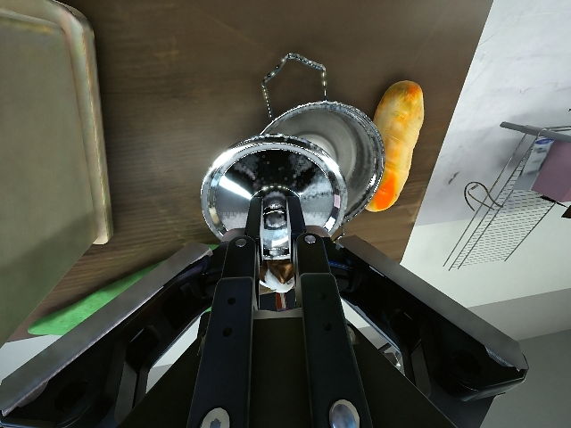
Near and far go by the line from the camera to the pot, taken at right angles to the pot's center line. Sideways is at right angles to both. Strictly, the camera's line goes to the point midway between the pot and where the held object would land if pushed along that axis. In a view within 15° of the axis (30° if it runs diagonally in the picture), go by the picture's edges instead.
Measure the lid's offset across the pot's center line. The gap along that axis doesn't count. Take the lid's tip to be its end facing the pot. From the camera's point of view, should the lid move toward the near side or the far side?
Toward the near side.

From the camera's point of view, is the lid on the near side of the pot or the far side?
The far side.

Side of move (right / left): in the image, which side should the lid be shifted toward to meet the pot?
Right

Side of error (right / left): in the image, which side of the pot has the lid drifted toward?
Left

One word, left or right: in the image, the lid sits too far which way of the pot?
left

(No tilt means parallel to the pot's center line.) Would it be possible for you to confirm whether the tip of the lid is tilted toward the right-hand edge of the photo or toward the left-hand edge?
It is tilted toward the right-hand edge.

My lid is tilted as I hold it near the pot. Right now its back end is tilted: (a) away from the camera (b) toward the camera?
b
